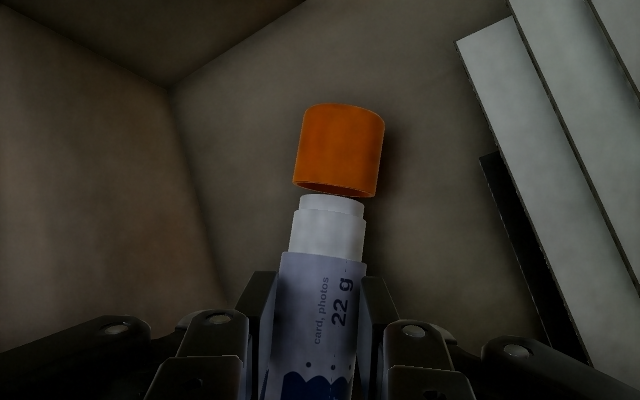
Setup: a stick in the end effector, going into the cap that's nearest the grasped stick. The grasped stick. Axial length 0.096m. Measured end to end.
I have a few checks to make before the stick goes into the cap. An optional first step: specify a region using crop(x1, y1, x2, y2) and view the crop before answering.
crop(170, 100, 470, 400)
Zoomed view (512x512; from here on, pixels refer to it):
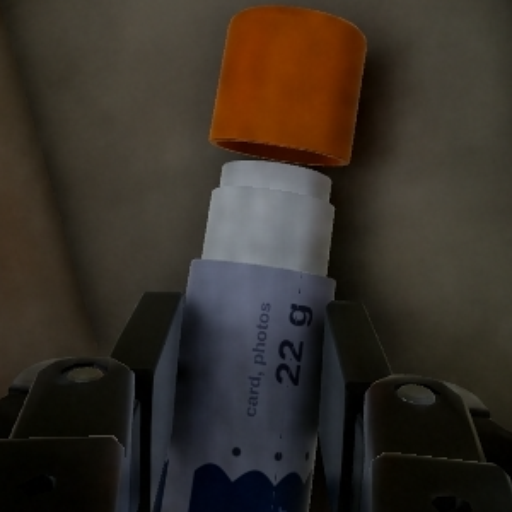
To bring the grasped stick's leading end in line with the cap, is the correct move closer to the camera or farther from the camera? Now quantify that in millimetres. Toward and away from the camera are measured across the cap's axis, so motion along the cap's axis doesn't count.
Hard to tell from this view: somewhere between 3.0 mm closer and 9.0 mm farther. A closer look or another angle would help.
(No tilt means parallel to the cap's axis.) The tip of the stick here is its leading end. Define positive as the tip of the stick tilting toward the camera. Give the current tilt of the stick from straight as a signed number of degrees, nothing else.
-7.4
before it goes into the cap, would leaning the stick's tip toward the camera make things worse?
no
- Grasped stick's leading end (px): (276, 175)
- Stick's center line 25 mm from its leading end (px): (258, 308)
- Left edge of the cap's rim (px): (216, 143)
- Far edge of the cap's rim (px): (277, 159)
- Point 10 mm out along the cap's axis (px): (270, 205)
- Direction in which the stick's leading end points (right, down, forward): [0.14, -0.97, 0.21]
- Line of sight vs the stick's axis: 77.9 deg
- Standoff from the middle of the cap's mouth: 4.1 mm
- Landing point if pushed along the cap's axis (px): (280, 153)
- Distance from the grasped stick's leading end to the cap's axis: 0.3 mm
